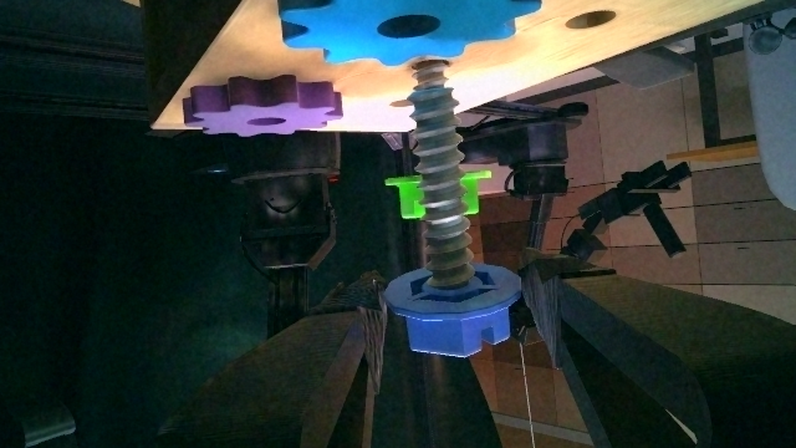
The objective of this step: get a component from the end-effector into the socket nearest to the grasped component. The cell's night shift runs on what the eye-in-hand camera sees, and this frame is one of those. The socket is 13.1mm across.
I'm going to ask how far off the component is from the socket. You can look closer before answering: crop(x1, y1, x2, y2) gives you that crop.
crop(230, 0, 560, 330)
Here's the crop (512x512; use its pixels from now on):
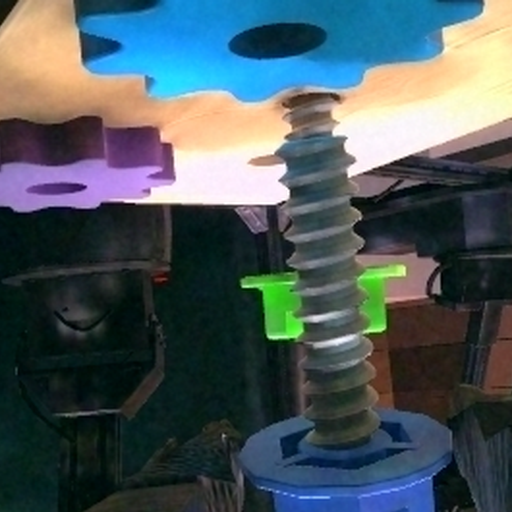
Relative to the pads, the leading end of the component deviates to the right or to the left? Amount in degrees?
0 degrees
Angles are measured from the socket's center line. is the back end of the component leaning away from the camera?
yes
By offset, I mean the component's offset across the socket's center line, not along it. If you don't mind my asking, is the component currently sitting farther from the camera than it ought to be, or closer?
farther
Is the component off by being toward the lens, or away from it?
Away from the lens, 8.8 mm.
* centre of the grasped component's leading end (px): (310, 138)
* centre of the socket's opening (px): (277, 42)
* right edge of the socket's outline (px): (327, 36)
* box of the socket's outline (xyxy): [228, 23, 326, 59]
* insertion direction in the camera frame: [-0.10, -1.00, 0.01]
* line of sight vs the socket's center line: 70 degrees
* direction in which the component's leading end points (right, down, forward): [-0.12, -0.96, -0.24]
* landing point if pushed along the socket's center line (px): (302, 61)
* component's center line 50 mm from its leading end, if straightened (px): (343, 483)
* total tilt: 14 degrees
